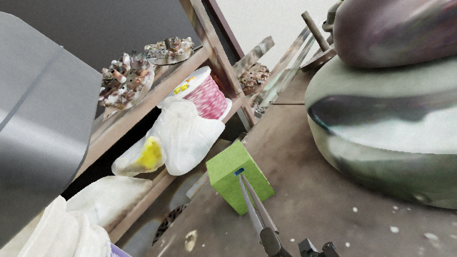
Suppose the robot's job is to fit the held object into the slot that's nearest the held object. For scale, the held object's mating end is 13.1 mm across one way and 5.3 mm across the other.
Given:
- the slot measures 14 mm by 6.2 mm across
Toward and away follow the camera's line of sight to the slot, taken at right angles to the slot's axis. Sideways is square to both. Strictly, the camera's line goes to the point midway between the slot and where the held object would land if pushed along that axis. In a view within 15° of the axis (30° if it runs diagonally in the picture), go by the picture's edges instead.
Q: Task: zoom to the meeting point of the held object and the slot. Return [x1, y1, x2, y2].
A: [200, 140, 300, 240]
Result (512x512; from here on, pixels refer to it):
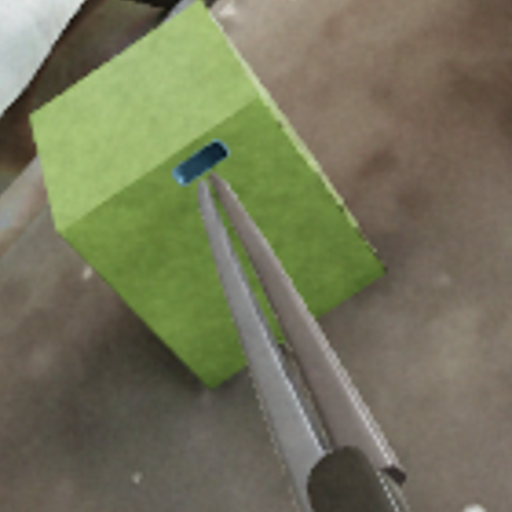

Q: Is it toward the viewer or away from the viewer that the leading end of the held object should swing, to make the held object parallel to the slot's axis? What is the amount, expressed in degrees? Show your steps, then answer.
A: If it were straight, the held object would be seen about 41° from end-on
It's seen about 46° from end-on
Its tail end leans 46 - 41 = 5° away from the viewer, so its leading end points toward the viewer
Final answer: Away, 5 deg

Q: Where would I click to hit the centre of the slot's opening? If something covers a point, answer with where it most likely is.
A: (200,162)

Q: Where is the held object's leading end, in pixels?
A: (207,180)

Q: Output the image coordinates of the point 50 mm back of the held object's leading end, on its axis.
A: (286,348)

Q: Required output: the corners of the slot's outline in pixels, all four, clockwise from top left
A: (170,170), (217,139), (229,154), (183,186)

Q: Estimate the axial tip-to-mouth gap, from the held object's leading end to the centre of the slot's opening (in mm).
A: 9.2 mm

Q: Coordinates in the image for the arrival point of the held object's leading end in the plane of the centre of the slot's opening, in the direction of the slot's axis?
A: (196,157)

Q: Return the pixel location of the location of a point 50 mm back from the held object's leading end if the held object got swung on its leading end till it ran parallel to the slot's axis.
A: (280,337)
